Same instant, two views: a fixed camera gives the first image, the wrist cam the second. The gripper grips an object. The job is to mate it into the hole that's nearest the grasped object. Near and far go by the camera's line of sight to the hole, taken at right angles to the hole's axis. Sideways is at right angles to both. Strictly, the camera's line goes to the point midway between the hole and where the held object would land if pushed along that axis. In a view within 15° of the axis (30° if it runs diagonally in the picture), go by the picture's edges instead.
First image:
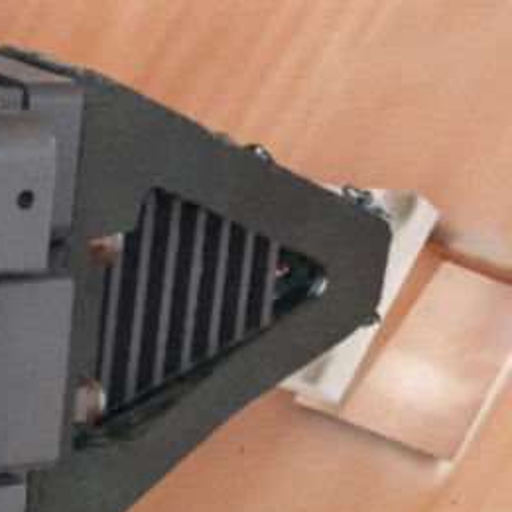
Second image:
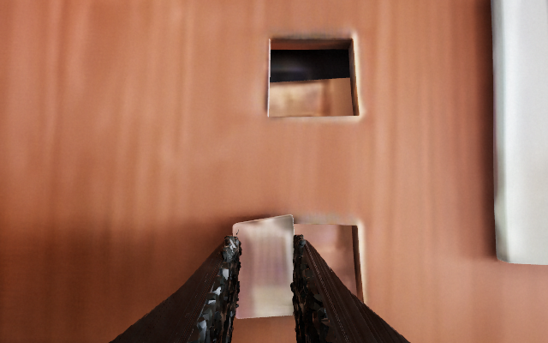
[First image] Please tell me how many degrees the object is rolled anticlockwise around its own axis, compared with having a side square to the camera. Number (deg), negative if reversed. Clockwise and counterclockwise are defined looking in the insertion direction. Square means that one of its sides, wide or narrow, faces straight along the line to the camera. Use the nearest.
18
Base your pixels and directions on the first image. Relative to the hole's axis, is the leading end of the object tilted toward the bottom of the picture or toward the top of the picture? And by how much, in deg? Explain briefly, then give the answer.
Leading end at (341, 297)
10 mm back along its center line: (301, 264)
If it were straight, that would be at (300, 265)
The difference has a component of 1.8 px toward the top of the picture
At about 6.7 px/mm, that's 1.8 / 6.7 = 0.3 mm
Its back end leans asin(0.3 / 10) = 2° that way, so its leading end points toward the bottom of the picture
=> down, 2°
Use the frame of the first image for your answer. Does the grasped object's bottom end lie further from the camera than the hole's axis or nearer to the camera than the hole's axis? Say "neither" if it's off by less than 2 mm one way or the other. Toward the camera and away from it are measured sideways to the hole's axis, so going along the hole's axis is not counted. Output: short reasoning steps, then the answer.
The first image: leading end at (341, 297), hole at (422, 340)
The second image: leading end at (265, 263), hole at (312, 264)
Let g be the gap along the axis, d the offset away from the first image's camera, and s the offset downward in the first image
s ≈ 2.4 mm
In the first image it looks 13.8 mm out along the axis: 0.76 g + 0.65 d = 13.8
In the second image it looks -7.5 mm out along the axis: 0.26 g - 0.59 d + 0.77 s = -7.5
Solving: g = 3.3 mm, d = 17.3 mm
=> further
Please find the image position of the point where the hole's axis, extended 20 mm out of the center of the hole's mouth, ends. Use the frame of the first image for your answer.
(340, 275)
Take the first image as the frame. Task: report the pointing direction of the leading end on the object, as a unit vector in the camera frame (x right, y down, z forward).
[0.65, 0.45, 0.61]
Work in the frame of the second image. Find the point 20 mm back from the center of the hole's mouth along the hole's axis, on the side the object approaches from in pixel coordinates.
(320, 281)
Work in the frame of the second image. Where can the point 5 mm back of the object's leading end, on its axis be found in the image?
(264, 266)
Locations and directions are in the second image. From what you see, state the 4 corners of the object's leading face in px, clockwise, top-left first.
(230, 219), (291, 213), (300, 307), (238, 314)
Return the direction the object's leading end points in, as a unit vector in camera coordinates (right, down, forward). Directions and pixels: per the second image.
[-0.01, 0.09, 1.00]
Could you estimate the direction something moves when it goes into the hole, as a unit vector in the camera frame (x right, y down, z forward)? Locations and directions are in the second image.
[0.01, 0.06, 1.00]
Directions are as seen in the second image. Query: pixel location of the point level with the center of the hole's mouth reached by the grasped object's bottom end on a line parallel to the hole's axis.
(265, 261)
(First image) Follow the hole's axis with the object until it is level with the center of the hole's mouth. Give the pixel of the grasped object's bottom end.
(353, 307)
